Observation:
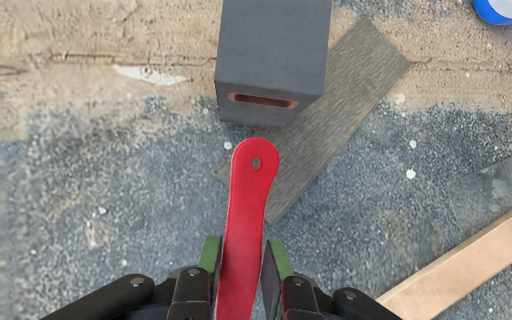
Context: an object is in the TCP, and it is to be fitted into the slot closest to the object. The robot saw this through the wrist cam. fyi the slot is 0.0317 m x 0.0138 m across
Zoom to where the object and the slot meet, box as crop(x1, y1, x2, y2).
crop(100, 50, 370, 320)
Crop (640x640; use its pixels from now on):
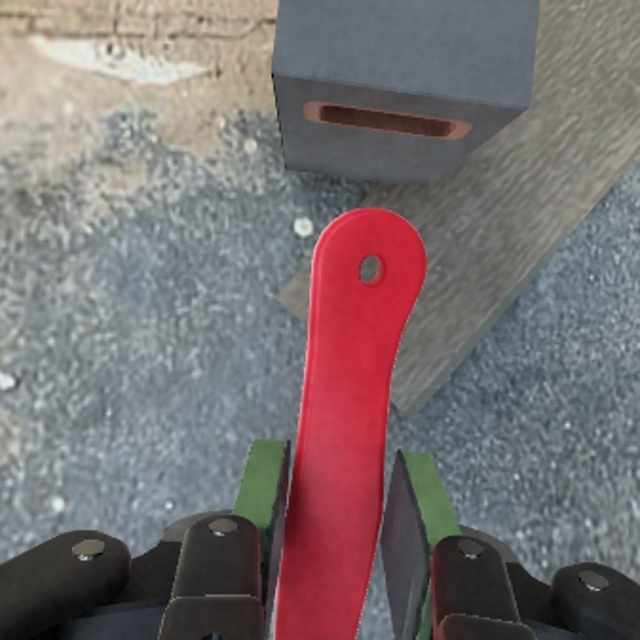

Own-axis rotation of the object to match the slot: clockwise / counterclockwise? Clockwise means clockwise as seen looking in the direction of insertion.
counterclockwise

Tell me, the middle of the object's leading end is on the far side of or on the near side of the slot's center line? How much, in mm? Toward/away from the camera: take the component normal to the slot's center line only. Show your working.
Leading end at (378, 208), slot at (386, 121)
Gap along the axis ≈ 20.7 mm
Pushed straight in, it lands at (387, 118)
Its miss has a component of 3.5 px to the near side
Scale that way ≈ 1.25 px/mm
Offset = 3.5 / 1.25 = 2.8 mm
So: near side, 2.8 mm

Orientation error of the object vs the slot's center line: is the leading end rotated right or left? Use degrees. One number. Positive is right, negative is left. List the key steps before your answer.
Leading end at (378, 208)
50 mm back along its center line: (348, 422)
If it were straight, that would be at (354, 430)
The difference has a component of 7.0 px left
At about 4.41 px/mm, that's 7.0 / 4.41 = 1.6 mm
Its rear end leans asin(1.6 / 50) = 2° that way, so its leading end points right
So: 2

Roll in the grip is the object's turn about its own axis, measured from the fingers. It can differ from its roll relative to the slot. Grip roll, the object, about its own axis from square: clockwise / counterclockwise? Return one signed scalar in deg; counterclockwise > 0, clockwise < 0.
-7

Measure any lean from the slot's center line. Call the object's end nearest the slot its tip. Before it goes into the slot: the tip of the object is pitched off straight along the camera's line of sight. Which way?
Toward the lens

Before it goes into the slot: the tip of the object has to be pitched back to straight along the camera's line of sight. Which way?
Away from the lens

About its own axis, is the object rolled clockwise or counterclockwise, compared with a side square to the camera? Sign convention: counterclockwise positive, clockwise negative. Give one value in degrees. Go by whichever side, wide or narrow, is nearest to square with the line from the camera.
-11

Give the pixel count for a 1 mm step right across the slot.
4.3

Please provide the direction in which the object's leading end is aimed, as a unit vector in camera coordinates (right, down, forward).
[0.14, -0.99, -0.06]

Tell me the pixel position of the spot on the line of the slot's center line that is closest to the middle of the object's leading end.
(377, 209)
